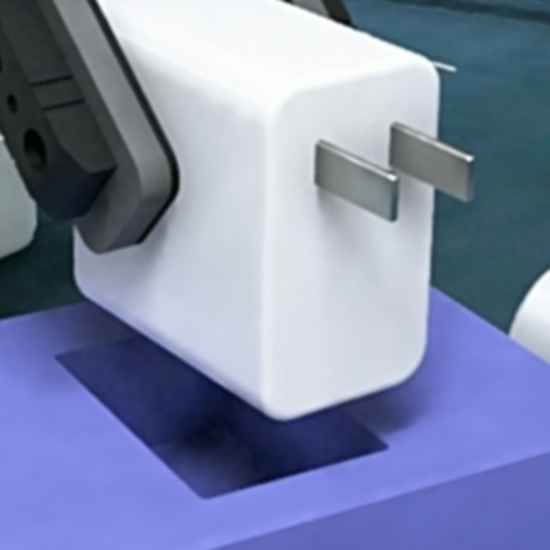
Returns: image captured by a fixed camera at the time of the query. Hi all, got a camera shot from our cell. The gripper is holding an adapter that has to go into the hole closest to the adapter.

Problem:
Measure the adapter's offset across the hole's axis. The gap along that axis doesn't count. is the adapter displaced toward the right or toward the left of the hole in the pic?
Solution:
toward the right
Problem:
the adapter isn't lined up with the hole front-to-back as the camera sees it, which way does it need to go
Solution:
back, away from the camera
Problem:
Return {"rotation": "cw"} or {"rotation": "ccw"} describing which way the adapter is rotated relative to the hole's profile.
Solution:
{"rotation": "ccw"}
